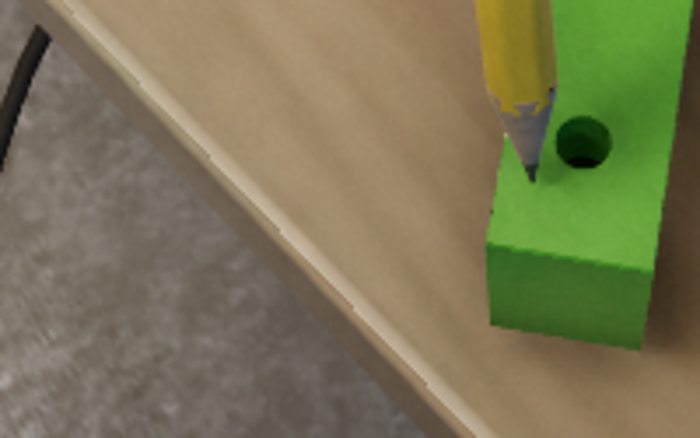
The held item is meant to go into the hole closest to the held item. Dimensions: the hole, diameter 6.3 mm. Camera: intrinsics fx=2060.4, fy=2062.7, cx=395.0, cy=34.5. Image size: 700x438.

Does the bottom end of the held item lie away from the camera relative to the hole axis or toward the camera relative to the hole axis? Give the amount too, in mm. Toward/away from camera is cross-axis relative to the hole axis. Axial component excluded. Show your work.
Lower end at [532, 181], hole at [583, 142]
Gap along the axis ≈ 0.9 mm
Pushed straight in, it lands at [532, 184]
Its miss has a component of 43.3 px toward the camera
Scale that way ≈ 8.52 px/mm
Offset = 43.3 / 8.52 = 5.1 mm
Answer: 5.1 mm toward
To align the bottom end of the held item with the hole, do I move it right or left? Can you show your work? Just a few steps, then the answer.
Lower end at [532, 181], hole at [583, 142]
Gap along the axis ≈ 0.9 mm
Pushed straight in, it lands at [532, 184]
Its miss has a component of 49.4 px left
Scale that way ≈ 9.13 px/mm
Offset = 49.4 / 9.13 = 5.4 mm
Answer: right
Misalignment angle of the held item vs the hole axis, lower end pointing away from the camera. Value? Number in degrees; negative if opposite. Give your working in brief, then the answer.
If it were straight, the held item would be seen about 20° from end-on
It's seen about 38° from end-on
Its tail end leans 38 - 20 = 18° away from the camera, so its lower end points toward the camera
Answer: -18
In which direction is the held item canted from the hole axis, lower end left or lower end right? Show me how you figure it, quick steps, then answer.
Lower end at [532, 181]
20 mm back along its center line: [519, 61]
If it were straight, that would be at [532, 111]
The difference has a component of 15.0 px left
At about 9.91 px/mm, that's 15.0 / 9.91 = 1.5 mm
Its tail end leans asin(1.5 / 20) = 4° that way, so its lower end points right
Answer: right
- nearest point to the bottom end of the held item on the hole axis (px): [583, 139]
